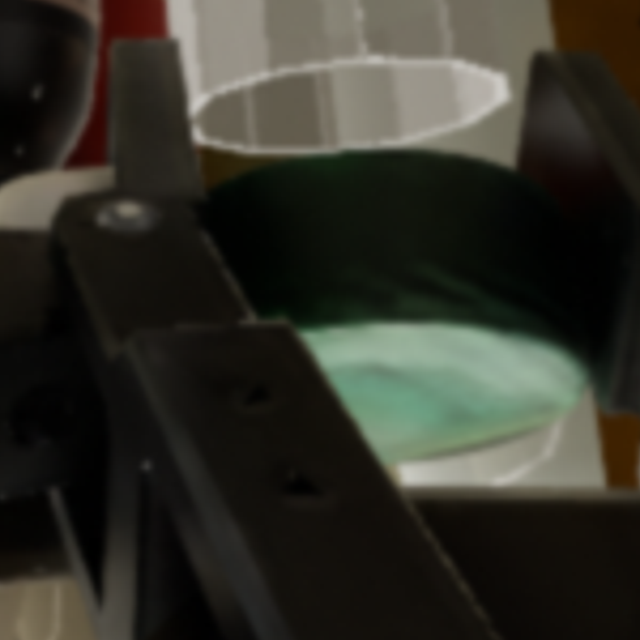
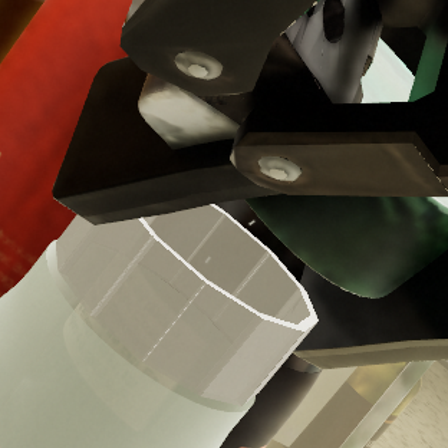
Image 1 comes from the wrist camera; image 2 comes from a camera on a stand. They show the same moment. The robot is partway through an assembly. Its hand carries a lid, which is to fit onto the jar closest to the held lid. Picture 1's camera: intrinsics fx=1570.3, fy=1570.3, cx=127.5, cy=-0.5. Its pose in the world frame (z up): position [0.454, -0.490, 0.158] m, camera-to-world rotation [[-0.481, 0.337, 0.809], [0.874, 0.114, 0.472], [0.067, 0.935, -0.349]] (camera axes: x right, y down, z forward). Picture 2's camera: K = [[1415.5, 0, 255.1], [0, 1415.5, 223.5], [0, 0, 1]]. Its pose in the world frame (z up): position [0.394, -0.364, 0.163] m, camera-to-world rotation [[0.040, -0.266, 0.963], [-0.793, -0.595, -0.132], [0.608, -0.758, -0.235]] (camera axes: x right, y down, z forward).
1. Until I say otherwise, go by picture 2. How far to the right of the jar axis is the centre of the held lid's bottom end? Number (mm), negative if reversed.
2.1
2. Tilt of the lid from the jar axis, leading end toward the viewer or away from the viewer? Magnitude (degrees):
away, 9 deg
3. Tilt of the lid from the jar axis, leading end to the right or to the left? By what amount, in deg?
left, 11 deg
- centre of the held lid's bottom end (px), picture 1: [361, 241]
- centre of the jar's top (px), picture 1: [343, 109]
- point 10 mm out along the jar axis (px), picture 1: [354, 199]
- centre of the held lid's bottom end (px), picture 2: [292, 174]
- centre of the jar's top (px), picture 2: [217, 244]
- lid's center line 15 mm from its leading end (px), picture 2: [374, 107]
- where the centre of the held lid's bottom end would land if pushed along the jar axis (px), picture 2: [225, 257]
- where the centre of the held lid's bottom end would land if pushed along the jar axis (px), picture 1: [345, 101]
